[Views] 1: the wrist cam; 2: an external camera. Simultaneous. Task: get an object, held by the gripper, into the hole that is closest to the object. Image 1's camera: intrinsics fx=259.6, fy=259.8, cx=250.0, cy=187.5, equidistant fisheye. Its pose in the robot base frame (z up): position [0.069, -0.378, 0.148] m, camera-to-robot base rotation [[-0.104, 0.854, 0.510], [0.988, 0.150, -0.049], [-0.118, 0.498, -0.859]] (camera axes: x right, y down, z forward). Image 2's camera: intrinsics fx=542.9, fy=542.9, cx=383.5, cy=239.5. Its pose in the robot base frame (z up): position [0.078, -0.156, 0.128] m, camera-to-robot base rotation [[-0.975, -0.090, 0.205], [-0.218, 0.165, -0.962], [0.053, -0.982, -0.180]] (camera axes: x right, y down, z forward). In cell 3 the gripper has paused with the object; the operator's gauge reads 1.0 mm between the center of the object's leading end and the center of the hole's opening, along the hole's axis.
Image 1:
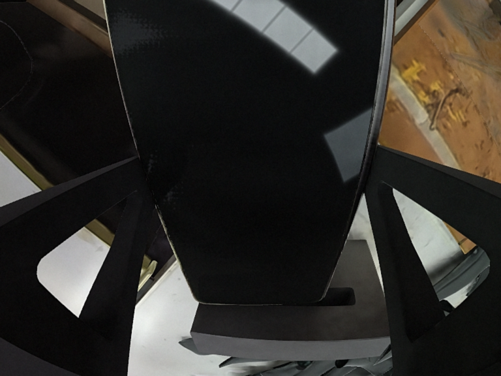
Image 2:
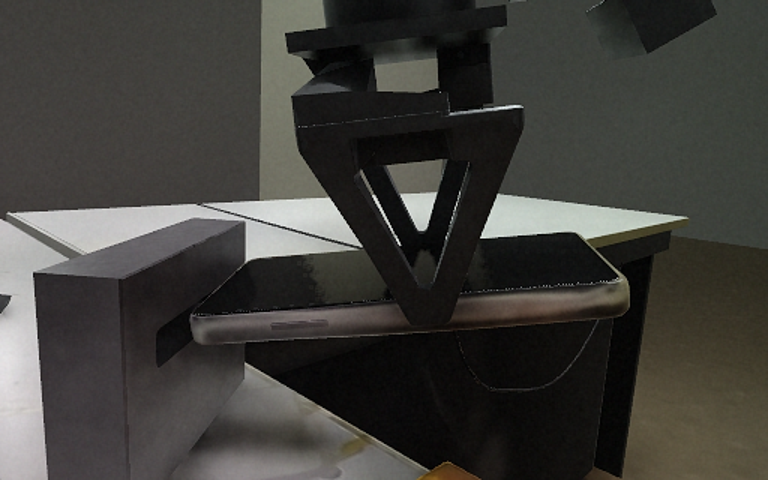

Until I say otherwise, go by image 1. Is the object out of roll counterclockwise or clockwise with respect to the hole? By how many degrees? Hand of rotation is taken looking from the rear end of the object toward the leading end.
5 degrees counterclockwise

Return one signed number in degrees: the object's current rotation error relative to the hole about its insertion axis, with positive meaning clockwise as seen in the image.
-5

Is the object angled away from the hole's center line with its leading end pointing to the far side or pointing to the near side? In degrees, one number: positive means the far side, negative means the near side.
9

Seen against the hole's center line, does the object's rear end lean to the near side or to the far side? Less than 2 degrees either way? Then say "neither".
near side

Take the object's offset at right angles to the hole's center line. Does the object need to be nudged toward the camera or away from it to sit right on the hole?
Away from it

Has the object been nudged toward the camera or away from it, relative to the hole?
Toward it

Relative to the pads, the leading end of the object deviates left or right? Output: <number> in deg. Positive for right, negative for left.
0
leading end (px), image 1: [259, 297]
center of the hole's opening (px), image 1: [292, 296]
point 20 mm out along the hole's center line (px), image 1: [295, 275]
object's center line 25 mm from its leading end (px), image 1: [259, 275]
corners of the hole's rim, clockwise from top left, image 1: [230, 284], [353, 287], [356, 305], [226, 302]
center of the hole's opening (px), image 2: [202, 315]
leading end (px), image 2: [221, 296]
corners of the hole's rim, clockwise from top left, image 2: [155, 331], [234, 275], [234, 303], [156, 370]
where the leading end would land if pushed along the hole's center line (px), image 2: [219, 296]
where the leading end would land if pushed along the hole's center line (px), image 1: [259, 298]

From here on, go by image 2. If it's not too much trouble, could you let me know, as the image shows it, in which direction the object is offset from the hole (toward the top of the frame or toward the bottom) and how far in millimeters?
Toward the top of the frame, 8.4 mm

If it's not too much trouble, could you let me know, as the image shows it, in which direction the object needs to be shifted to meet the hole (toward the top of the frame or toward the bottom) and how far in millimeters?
Toward the bottom of the frame, 8.4 mm
